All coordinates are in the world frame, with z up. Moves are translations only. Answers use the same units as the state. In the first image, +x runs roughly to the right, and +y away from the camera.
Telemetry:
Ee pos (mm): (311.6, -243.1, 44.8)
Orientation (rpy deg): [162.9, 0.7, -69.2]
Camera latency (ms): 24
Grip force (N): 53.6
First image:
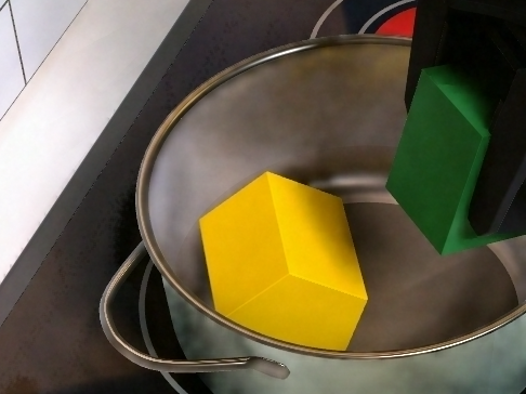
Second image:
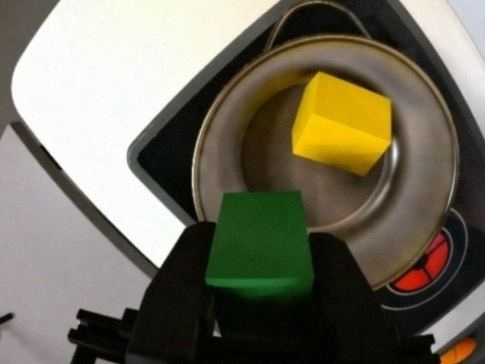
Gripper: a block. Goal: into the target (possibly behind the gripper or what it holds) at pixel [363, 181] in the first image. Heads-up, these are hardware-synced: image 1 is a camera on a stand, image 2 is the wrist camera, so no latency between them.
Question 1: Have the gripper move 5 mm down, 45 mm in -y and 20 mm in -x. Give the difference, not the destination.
(-20.0, -45.0, -5.0)
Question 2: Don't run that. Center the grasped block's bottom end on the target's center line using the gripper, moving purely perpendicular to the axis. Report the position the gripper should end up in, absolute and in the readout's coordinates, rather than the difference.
(284.4, -221.0, 44.8)
